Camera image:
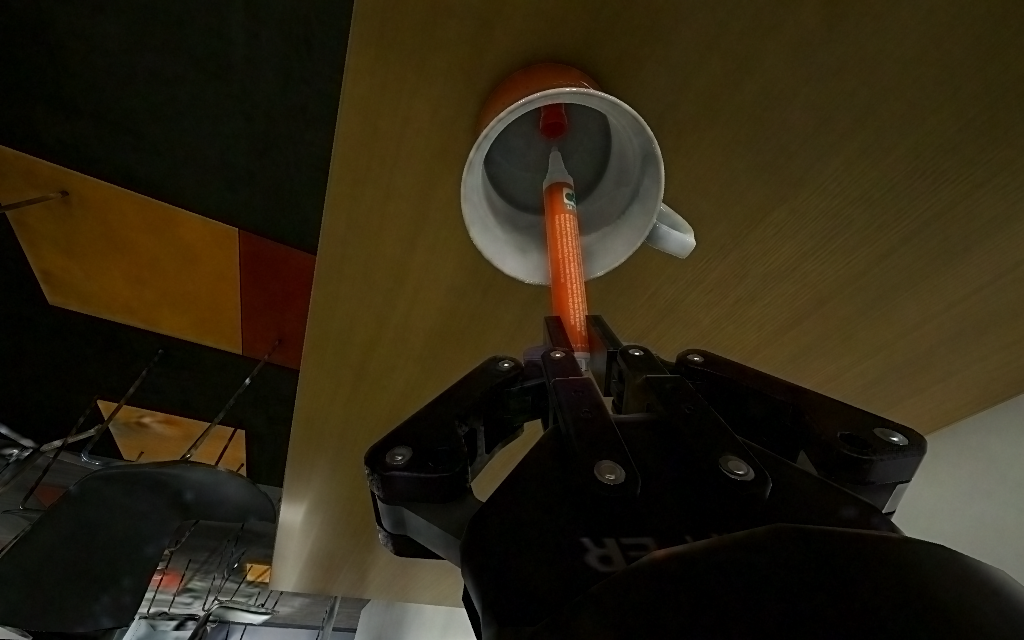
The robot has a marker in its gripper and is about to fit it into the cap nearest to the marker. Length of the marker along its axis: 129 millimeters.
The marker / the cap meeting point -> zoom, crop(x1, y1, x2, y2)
crop(510, 110, 630, 230)
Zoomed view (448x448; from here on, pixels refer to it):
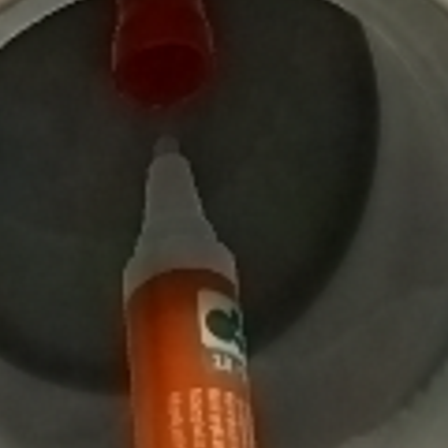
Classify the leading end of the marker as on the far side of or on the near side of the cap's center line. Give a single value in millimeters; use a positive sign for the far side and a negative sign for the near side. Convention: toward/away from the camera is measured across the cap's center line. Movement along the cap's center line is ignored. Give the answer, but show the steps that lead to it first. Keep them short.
Leading end at (166, 142), cap at (164, 73)
Gap along the axis ≈ 6.8 mm
Pushed straight in, it lands at (163, 102)
Its miss has a component of 28.1 px to the far side
Scale that way ≈ 4.33 px/mm
Offset = 28.1 / 4.33 = 6.5 mm
Answer: +6.5
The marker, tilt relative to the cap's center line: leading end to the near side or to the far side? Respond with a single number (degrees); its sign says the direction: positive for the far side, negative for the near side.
+10
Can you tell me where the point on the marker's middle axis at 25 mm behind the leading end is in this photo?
(178, 275)
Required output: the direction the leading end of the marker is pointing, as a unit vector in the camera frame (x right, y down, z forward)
[-0.04, -0.95, 0.32]
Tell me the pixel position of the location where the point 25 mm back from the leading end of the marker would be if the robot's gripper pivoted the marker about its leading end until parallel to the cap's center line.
(174, 293)
